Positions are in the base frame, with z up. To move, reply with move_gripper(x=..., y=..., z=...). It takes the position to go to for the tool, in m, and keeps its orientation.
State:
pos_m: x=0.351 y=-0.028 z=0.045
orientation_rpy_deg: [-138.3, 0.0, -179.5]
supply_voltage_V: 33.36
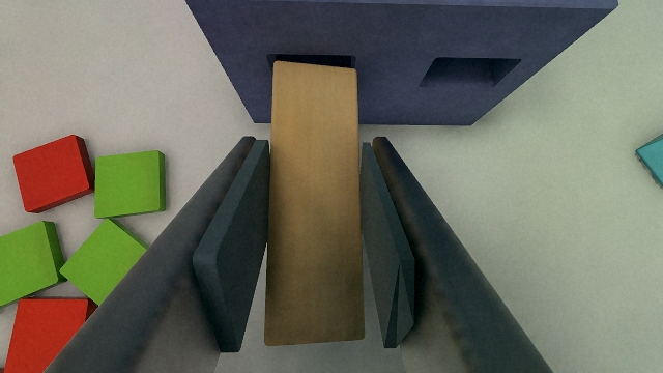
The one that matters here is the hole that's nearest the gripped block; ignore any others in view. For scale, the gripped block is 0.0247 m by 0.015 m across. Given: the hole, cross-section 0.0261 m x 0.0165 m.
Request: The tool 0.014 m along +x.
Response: move_gripper(x=0.365, y=-0.028, z=0.045)
